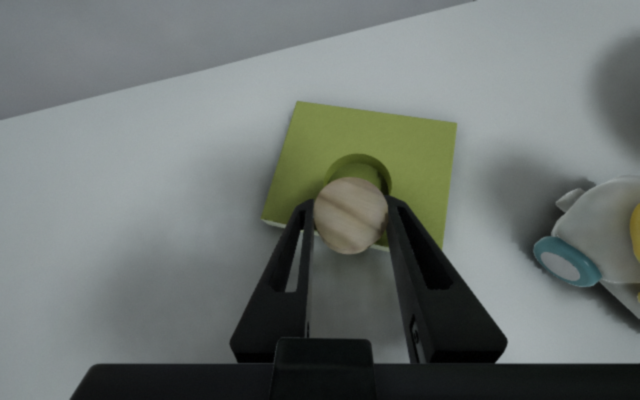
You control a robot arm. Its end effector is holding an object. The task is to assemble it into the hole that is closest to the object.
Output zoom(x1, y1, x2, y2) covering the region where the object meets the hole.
zoom(250, 150, 470, 370)
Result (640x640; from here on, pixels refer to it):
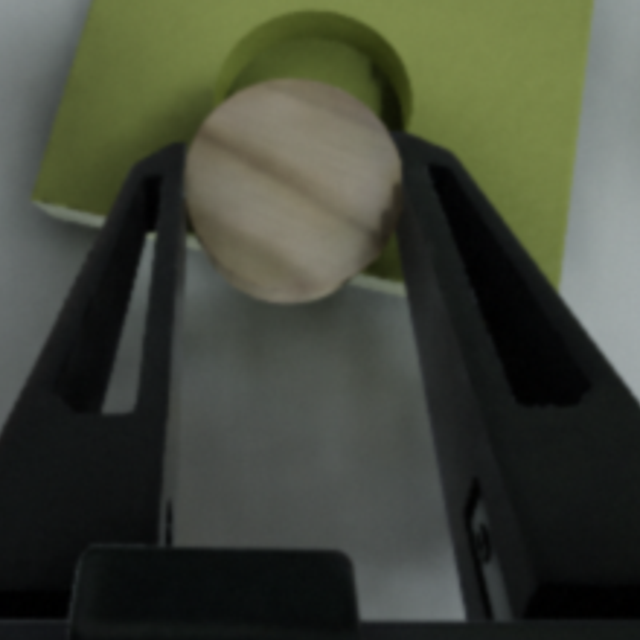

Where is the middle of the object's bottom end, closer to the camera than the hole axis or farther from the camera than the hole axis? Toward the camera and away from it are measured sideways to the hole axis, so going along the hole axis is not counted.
closer

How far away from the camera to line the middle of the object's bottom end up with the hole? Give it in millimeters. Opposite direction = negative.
22.1

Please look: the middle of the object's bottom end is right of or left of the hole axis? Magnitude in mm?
4.3 mm left
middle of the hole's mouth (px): (311, 99)
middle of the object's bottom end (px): (285, 209)
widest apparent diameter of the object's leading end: 187 px
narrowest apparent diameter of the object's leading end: 181 px
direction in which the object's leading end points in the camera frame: [0.05, 0.27, 0.96]
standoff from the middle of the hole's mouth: 6.7 mm
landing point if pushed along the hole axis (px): (286, 217)
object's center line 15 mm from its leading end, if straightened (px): (284, 187)
